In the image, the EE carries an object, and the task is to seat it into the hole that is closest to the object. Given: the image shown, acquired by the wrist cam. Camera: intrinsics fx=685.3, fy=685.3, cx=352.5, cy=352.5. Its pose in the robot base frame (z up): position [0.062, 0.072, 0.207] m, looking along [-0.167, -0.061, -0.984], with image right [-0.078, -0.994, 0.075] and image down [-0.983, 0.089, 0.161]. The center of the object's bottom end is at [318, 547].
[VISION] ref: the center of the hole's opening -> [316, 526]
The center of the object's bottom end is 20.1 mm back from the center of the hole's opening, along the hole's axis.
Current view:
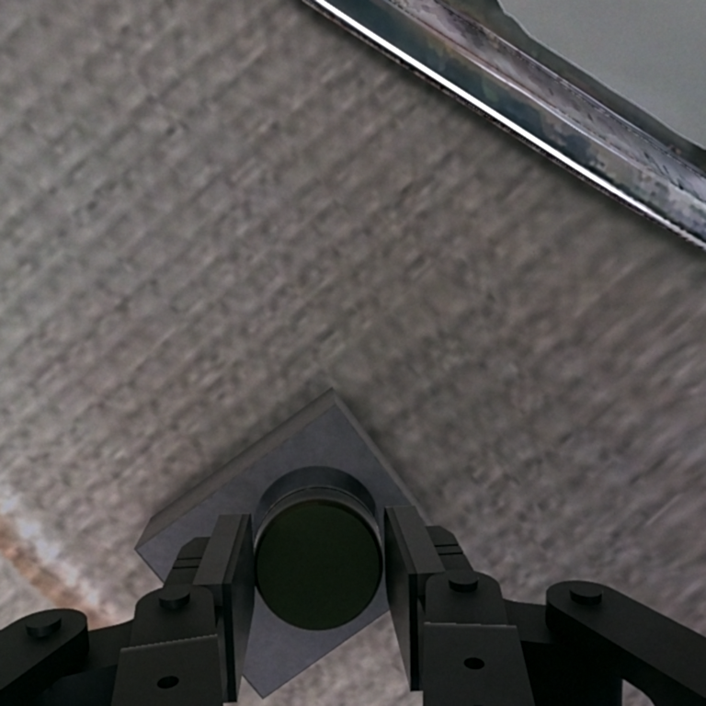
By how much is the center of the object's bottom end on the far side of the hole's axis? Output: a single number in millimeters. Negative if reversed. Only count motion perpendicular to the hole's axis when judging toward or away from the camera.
-3
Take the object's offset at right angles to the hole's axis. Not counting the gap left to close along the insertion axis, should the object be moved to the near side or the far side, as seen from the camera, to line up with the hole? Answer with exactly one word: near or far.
far
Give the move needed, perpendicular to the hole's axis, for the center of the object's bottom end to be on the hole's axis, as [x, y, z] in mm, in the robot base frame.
[-3.2, 0.3, 0.0]
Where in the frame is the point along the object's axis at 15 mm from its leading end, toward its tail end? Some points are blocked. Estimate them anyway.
[318, 562]
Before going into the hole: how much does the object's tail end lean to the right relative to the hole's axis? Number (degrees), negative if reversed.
-0.9
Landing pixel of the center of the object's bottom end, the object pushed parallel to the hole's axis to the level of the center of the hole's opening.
[316, 515]
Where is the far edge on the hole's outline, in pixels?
[319, 585]
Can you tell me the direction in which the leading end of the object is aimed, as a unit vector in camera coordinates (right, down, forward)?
[-0.05, 0.04, 1.00]
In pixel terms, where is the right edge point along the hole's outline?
[379, 521]
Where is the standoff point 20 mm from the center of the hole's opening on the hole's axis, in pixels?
[318, 558]
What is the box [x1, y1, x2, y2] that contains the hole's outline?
[253, 466, 379, 585]
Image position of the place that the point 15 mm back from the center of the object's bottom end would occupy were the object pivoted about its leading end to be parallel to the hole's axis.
[320, 575]
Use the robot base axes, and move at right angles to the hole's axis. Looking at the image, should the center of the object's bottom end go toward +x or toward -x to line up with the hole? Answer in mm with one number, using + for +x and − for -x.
-3
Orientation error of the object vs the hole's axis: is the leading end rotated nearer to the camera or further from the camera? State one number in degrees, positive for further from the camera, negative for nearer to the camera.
+11.4
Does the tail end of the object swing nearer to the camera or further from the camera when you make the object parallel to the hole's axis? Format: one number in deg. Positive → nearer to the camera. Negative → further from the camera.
-11.4
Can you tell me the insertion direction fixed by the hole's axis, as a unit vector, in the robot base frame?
[0.00, 0.00, -1.00]
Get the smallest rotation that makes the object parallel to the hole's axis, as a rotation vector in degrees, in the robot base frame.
[1, -11, 0]
